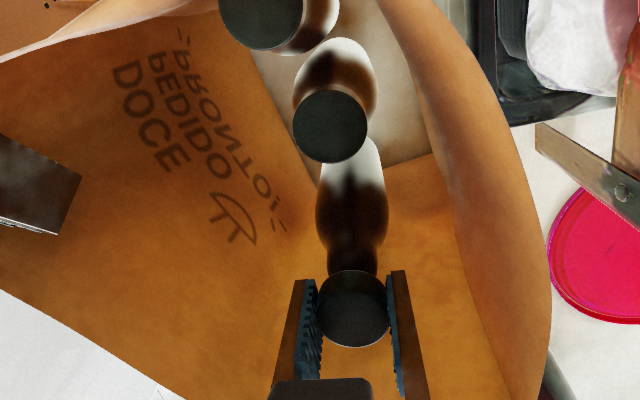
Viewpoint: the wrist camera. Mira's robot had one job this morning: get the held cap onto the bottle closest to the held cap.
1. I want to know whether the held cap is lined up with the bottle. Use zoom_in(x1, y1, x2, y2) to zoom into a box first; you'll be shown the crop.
zoom_in(310, 210, 420, 320)
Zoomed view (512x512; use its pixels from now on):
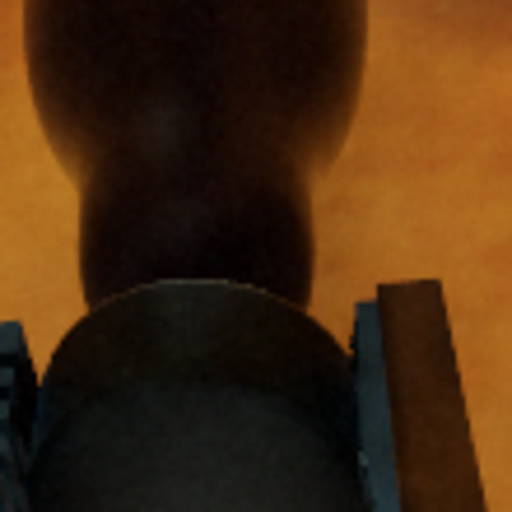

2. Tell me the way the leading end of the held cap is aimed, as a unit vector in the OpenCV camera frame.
[0.10, -0.44, 0.89]

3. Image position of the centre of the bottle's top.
(197, 308)

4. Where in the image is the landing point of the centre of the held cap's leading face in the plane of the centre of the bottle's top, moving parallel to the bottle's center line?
(199, 275)

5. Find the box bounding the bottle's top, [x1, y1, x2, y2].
[100, 229, 294, 384]

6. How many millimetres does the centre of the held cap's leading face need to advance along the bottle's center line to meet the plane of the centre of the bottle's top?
21.0 mm

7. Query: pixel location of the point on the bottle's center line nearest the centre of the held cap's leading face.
(198, 442)

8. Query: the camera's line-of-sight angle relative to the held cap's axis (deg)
41

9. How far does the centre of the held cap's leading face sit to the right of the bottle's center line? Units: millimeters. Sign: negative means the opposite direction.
0.3

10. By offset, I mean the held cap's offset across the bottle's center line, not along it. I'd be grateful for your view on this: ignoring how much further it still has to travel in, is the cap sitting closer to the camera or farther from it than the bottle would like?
closer

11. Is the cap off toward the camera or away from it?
toward

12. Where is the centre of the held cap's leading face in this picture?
(201, 407)
